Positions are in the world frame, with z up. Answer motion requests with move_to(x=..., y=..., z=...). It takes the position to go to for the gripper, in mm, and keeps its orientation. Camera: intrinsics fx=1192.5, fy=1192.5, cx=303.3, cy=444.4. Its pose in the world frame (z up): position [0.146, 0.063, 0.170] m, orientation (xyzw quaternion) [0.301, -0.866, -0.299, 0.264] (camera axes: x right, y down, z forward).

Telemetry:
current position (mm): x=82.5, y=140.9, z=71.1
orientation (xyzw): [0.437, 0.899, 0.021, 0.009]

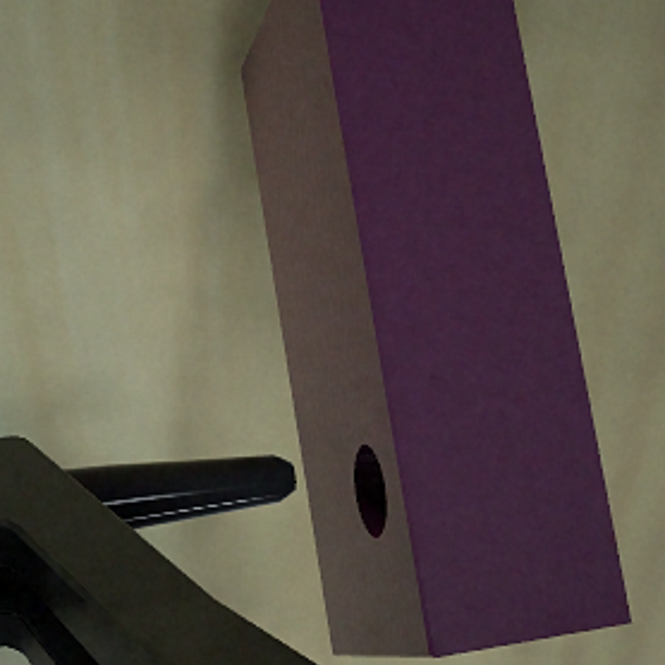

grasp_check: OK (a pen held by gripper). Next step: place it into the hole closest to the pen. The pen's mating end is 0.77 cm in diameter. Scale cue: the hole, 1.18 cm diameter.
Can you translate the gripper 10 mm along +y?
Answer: move_to(x=82.5, y=150.9, z=71.1)

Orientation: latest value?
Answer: [0.437, 0.899, 0.021, 0.009]

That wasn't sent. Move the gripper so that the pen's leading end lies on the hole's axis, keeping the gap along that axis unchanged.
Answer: move_to(x=79.4, y=144.8, z=70.5)
